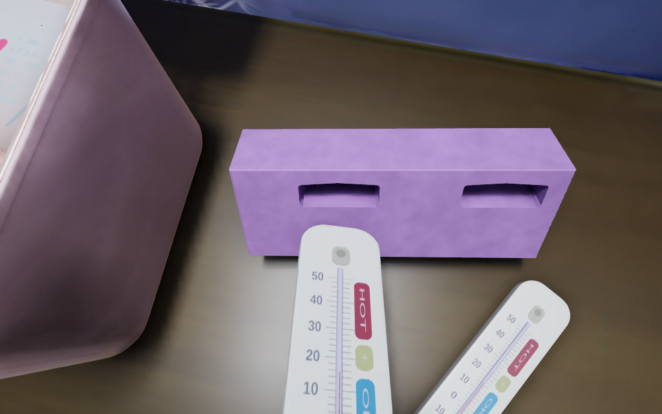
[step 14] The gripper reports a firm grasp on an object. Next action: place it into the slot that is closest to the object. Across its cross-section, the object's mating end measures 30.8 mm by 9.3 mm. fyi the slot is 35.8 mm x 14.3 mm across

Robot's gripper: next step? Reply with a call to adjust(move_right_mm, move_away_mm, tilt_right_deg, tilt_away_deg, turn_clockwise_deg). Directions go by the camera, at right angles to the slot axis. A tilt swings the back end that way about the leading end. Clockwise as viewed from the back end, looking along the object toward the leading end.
adjust(-0.6, -0.4, -1, 0, -10)
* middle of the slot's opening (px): (338, 195)
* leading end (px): (339, 232)
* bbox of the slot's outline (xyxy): [298, 183, 379, 207]
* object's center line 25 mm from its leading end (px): (338, 282)
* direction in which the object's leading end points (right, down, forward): [0.02, -0.68, 0.73]
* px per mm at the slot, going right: 2.2
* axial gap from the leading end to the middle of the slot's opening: 22.5 mm
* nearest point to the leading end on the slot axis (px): (337, 232)
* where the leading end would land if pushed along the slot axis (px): (340, 196)
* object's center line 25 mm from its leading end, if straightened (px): (338, 282)
